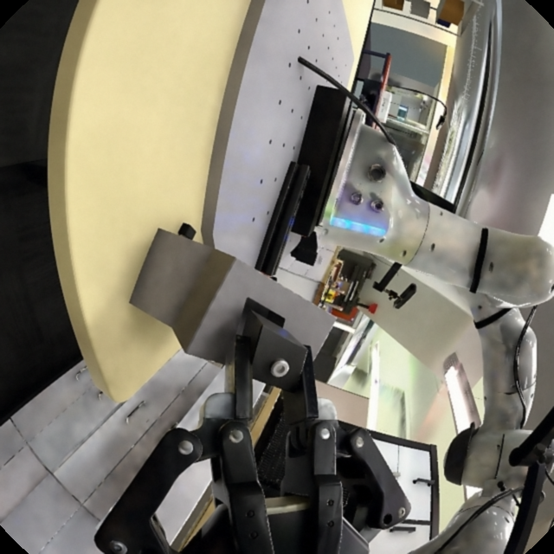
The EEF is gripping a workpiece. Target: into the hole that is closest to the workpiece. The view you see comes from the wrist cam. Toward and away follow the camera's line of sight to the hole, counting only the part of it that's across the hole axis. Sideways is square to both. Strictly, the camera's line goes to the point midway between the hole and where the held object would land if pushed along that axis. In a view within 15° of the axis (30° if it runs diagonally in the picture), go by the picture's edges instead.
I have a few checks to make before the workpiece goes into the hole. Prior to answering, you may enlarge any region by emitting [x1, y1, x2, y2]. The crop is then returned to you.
[200, 240, 340, 380]
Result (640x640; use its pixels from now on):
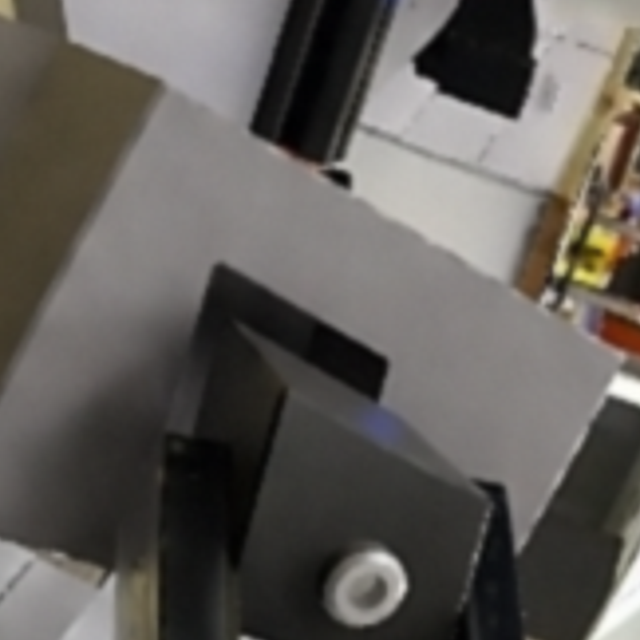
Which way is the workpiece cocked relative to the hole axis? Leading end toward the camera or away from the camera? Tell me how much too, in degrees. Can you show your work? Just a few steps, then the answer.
Leading end at (295, 465)
20 mm back along its center line: (350, 539)
If it were straight, that would be at (398, 550)
The difference has a component of 36.9 px toward the camera
At about 6.6 px/mm, that's 36.9 / 6.6 = 5.6 mm
Its rear end leans asin(5.6 / 20) = 16° that way, so its leading end points away from the camera
So: Away, 16 degrees
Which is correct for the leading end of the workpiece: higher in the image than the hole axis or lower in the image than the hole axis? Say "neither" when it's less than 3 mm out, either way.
neither
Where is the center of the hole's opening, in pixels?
(278, 428)
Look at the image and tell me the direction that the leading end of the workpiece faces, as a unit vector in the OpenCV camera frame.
[-0.32, -0.14, 0.94]
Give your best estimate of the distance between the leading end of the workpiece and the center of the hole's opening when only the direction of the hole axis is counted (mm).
6.4 mm
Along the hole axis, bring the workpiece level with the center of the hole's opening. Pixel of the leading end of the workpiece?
(266, 441)
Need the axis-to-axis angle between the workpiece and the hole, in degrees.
17 degrees
